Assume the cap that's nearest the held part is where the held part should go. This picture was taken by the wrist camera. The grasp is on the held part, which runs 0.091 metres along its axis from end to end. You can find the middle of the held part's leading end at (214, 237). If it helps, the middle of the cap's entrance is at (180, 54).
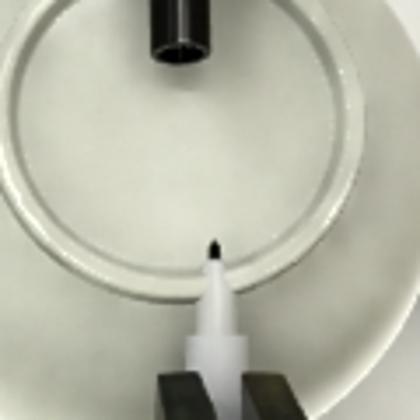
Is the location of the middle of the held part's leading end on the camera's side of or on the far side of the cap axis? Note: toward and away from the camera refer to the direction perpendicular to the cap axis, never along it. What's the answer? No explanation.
far side

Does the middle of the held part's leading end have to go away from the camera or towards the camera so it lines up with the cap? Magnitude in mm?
towards, 7 mm

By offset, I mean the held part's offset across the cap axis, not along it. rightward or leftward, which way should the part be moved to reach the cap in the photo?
leftward

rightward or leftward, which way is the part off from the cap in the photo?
rightward

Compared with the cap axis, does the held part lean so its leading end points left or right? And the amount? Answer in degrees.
right, 1 degree

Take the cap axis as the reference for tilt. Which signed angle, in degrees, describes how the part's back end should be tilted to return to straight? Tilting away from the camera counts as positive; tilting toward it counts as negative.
-6°
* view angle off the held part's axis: 84 degrees
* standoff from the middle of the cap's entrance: 29 mm
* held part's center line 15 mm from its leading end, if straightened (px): (217, 328)
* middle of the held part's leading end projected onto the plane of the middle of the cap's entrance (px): (209, 69)
